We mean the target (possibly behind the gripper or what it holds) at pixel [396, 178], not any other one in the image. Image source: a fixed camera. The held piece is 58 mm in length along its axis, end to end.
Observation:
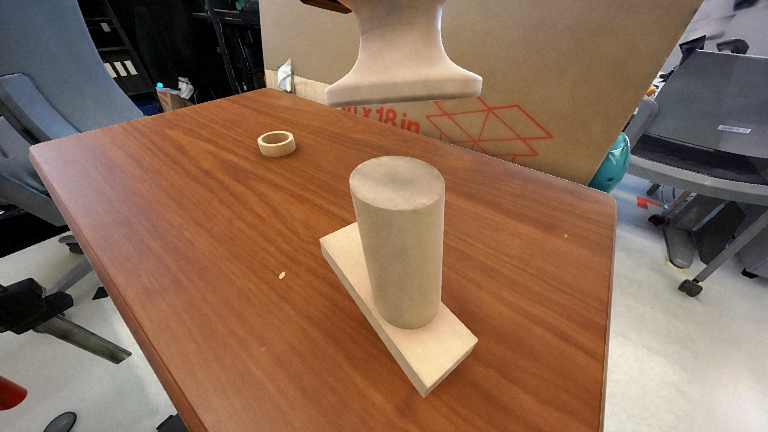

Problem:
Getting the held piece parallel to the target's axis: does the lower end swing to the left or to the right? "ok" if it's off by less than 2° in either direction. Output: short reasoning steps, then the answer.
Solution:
Lower end at (401, 103)
20 mm back along its center line: (398, 14)
If it were straight, that would be at (407, 10)
The difference has a component of 9.0 px to the left
At about 4.24 px/mm, that's 9.0 / 4.24 = 2.1 mm
Its upper end leans asin(2.1 / 20) = 6° that way, so its lower end points to the right
Answer: left
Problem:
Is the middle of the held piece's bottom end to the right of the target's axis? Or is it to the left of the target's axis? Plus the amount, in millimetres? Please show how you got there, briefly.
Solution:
Lower end at (401, 103), target at (396, 178)
Gap along the axis ≈ 22.4 mm
Pushed straight on, it lands at (397, 172)
Its miss has a component of 0.1 px to the right
Scale that way ≈ 3.0 px/mm
Offset = 0.1 / 3.0 = 0.0 mm
Answer: 0.0 mm
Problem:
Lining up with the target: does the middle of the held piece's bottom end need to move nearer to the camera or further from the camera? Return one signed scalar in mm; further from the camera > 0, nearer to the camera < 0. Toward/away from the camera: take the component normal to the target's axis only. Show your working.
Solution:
Lower end at (401, 103), target at (396, 178)
Gap along the axis ≈ 22.4 mm
Pushed straight on, it lands at (397, 172)
Its miss has a component of 6.5 px further from the camera
Scale that way ≈ 1.64 px/mm
Offset = 6.5 / 1.64 = 4.0 mm
Answer: -4.0
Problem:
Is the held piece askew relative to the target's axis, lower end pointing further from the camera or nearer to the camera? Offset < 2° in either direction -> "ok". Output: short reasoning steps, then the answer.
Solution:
If it were straight, the held piece would be seen about 72° from end-on
It's seen about 90° from end-on
Its upper end leans 90 - 72 = 18° further from the camera, so its lower end points nearer to the camera
Answer: nearer
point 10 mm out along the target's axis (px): (398, 150)
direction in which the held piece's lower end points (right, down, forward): [0.06, 0.91, 0.40]
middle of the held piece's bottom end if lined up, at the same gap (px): (401, 108)
